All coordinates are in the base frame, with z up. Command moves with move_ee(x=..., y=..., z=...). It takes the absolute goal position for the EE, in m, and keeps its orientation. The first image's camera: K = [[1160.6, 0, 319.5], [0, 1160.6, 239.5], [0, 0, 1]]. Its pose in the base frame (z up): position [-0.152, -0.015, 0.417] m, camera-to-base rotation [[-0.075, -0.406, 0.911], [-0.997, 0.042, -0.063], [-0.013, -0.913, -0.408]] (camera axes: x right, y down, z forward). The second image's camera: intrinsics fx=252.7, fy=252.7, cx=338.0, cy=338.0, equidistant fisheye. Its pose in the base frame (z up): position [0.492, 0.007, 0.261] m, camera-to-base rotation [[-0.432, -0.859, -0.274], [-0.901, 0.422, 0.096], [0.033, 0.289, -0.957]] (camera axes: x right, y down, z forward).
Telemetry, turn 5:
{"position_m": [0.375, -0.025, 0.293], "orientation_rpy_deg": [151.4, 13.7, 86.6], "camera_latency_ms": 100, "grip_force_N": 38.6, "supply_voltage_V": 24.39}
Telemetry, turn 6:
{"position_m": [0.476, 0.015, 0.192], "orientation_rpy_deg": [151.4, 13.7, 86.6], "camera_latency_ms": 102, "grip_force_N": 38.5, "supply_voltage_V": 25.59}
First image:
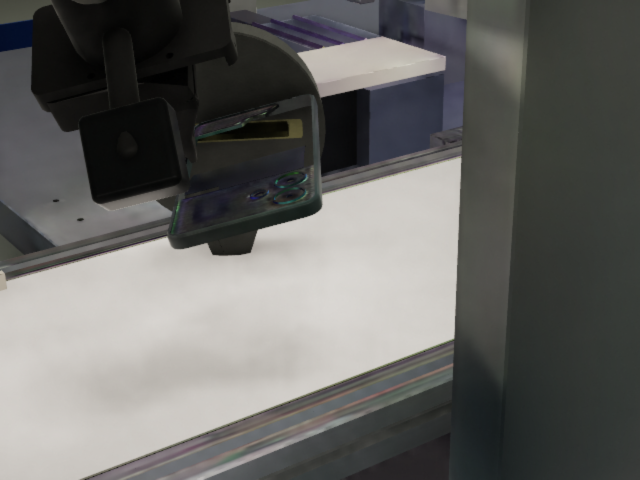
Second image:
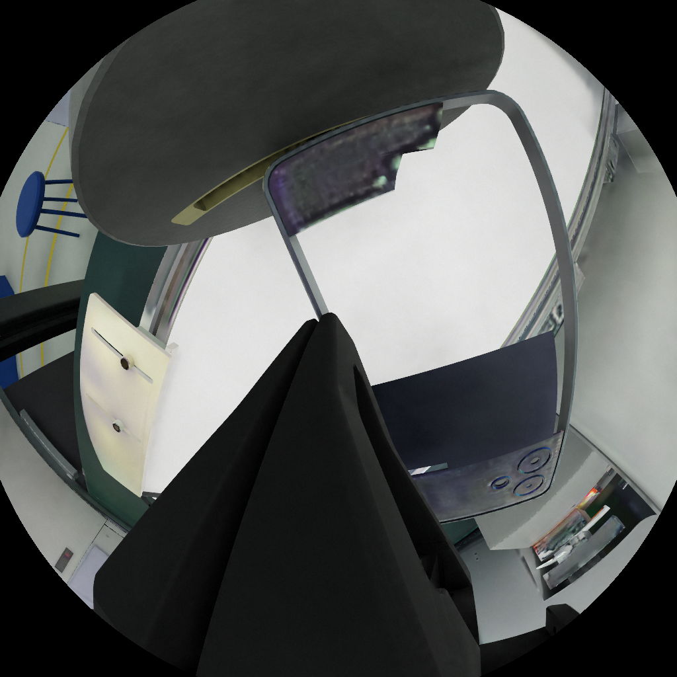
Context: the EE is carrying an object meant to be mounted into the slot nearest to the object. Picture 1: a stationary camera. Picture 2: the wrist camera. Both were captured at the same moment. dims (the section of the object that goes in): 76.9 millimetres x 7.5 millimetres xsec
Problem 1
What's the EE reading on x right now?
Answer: 0.476 m

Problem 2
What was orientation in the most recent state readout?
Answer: [151.4, 13.7, 86.6]

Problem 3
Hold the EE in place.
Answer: move_ee(x=0.476, y=0.015, z=0.192)
